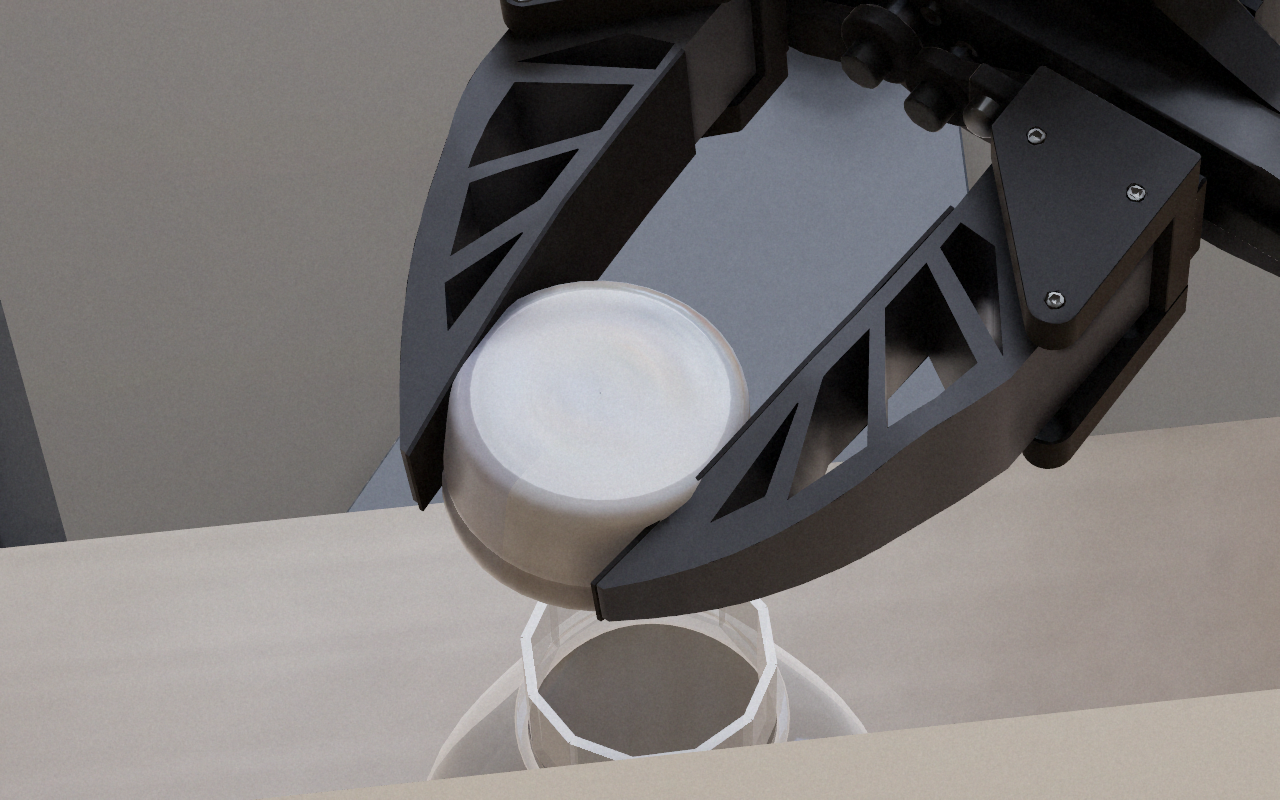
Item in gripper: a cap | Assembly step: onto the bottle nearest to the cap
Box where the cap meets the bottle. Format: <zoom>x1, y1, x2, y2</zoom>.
<zoom>300, 180, 920, 800</zoom>
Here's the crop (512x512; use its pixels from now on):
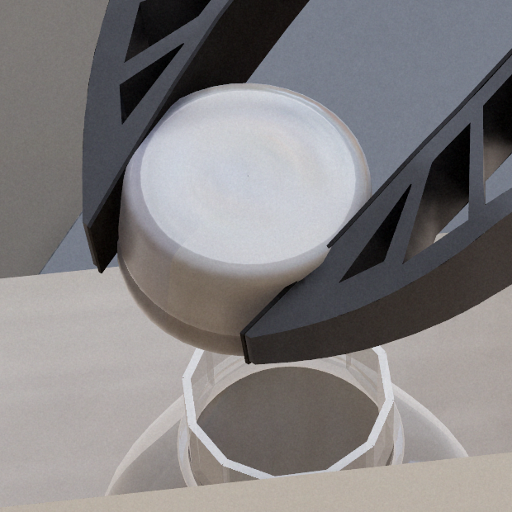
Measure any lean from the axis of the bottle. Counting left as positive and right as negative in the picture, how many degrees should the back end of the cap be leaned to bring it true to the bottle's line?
3°
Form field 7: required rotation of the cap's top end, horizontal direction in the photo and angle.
Left, 3°
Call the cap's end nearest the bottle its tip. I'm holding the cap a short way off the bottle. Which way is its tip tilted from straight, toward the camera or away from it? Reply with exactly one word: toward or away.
toward
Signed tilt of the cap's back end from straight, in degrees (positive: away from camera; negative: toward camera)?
+4°
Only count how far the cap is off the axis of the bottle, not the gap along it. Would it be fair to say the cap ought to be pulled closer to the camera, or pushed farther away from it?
pulled
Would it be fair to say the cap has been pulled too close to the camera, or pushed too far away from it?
pushed
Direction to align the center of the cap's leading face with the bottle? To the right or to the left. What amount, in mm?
6.2 mm right
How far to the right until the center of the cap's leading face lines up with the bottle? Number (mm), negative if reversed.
+6.2
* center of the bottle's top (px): [288, 388]
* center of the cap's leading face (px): [244, 251]
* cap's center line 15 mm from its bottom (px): [247, 197]
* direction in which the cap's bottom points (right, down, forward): [-0.03, 0.59, 0.81]
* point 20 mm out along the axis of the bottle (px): [286, 329]
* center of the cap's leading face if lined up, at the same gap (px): [285, 307]
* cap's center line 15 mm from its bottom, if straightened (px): [242, 202]
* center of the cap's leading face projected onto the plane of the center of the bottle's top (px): [248, 334]
